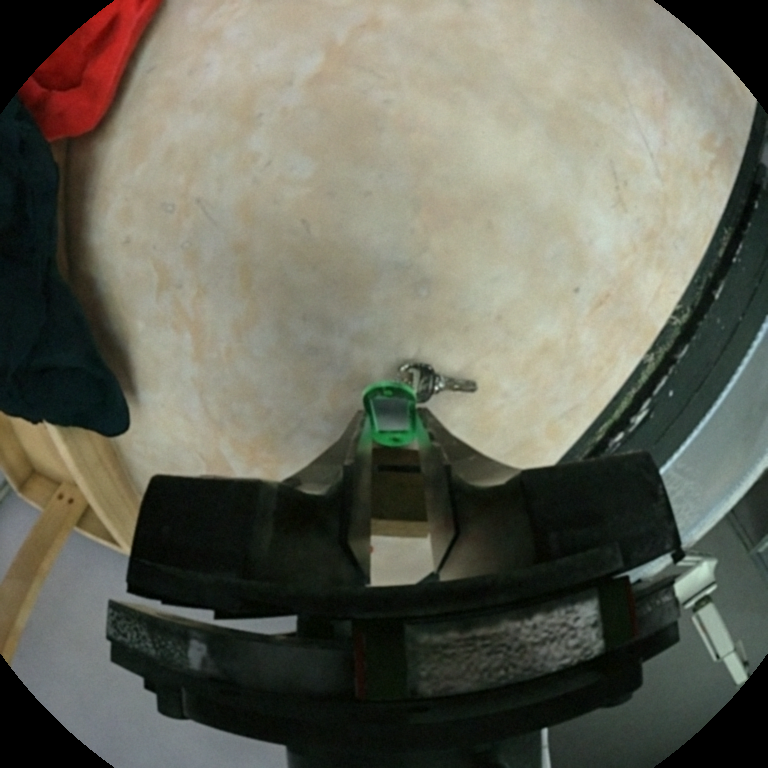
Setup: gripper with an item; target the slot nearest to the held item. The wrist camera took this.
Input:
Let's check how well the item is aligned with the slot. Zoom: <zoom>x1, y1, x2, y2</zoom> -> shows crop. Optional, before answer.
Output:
<zoom>310, 360, 470, 520</zoom>
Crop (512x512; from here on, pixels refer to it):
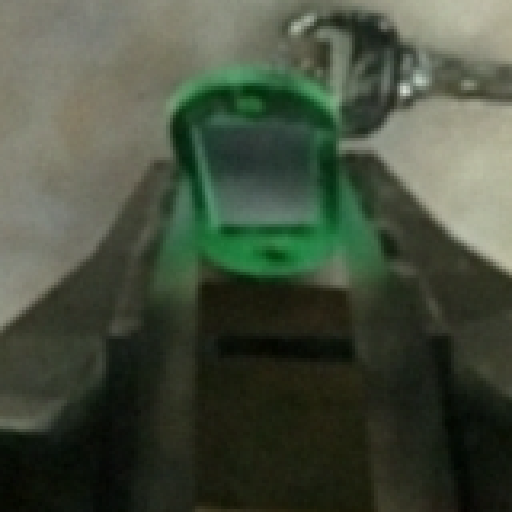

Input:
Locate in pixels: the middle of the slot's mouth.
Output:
[284, 347]

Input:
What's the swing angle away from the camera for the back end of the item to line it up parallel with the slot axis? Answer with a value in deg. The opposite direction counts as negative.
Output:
1

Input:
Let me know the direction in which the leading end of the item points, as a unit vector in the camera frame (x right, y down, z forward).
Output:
[0.10, 0.63, 0.77]

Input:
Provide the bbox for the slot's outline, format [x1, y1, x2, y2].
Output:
[211, 333, 358, 362]

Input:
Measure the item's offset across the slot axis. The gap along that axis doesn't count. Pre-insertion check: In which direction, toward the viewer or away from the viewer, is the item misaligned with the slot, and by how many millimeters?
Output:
Away from the viewer, 8.7 mm

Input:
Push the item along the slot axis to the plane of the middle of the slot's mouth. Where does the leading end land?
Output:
[276, 301]

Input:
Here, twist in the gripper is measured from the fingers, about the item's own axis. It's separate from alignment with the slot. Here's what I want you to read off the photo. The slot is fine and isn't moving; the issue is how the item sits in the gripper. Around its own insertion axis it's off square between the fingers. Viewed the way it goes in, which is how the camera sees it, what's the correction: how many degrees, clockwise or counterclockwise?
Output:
5 degrees counterclockwise

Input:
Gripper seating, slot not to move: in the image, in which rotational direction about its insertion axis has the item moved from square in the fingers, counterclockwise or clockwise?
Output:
Clockwise

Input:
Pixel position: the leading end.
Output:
[273, 268]

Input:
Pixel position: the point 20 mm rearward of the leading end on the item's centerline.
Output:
[264, 202]
